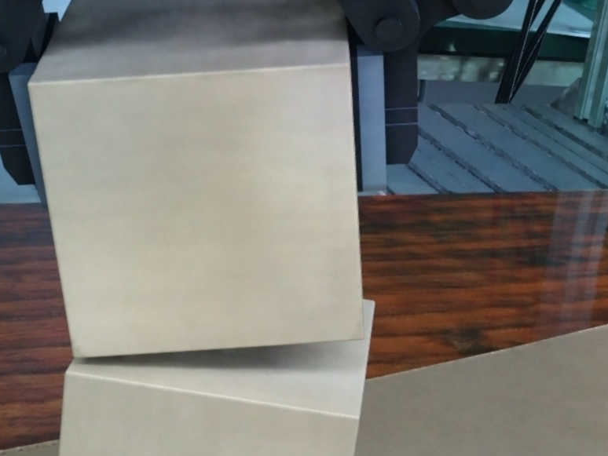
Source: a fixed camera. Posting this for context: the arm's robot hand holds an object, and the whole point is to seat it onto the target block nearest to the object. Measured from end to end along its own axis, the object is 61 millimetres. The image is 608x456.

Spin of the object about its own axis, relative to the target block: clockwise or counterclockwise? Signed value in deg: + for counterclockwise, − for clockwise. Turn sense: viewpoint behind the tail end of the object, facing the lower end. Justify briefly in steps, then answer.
Across its lower end, its midline runs from [93, 286] to [359, 269]
Matched to the target block, that would run from [96, 278] to [359, 277]
So it's rolled about 6° counterclockwise
=> 6
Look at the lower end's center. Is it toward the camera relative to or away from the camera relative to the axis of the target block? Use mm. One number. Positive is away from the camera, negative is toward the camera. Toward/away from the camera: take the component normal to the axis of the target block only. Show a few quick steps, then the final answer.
Lower end at [226, 278], target block at [234, 332]
Gap along the axis ≈ 10.7 mm
Pushed straight on, it lands at [221, 321]
Its miss has a component of 9.8 px away from the camera
Scale that way ≈ 1.96 px/mm
Offset = 9.8 / 1.96 = 5.0 mm
=> 5.0
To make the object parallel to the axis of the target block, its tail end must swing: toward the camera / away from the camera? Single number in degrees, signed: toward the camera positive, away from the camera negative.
-7
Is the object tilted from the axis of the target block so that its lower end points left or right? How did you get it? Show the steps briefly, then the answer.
Lower end at [226, 278]
50 mm back along its center line: [204, 69]
If it were straight, that would be at [252, 62]
The difference has a component of 45.7 px left
At about 4.8 px/mm, that's 45.7 / 4.8 = 9.5 mm
Its tail end leans asin(9.5 / 50) = 11° that way, so its lower end points right
=> Right
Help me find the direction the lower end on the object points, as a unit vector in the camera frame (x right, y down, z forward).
[0.05, 0.90, 0.43]
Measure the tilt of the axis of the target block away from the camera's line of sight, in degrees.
64°
